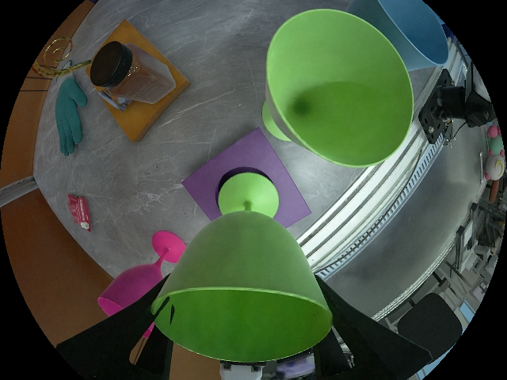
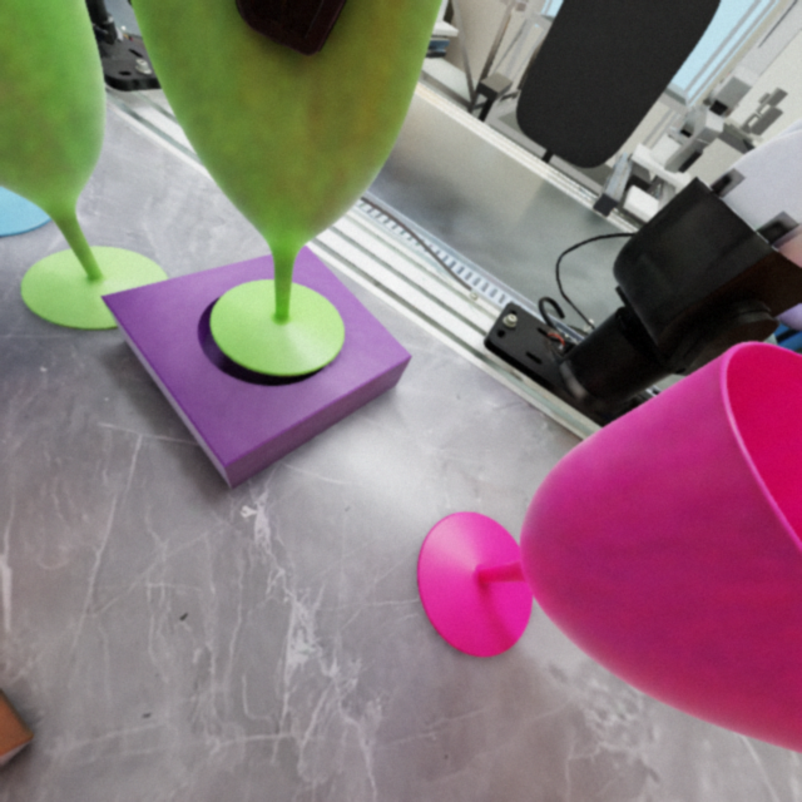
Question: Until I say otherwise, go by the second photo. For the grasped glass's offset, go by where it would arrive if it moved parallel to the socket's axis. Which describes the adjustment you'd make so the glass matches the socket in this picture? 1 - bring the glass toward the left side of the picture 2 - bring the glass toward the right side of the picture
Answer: 1
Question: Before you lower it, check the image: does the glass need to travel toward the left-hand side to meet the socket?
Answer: Yes
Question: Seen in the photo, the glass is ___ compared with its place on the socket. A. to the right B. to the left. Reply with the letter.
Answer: A
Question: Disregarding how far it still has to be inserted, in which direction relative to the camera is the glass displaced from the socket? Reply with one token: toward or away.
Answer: away
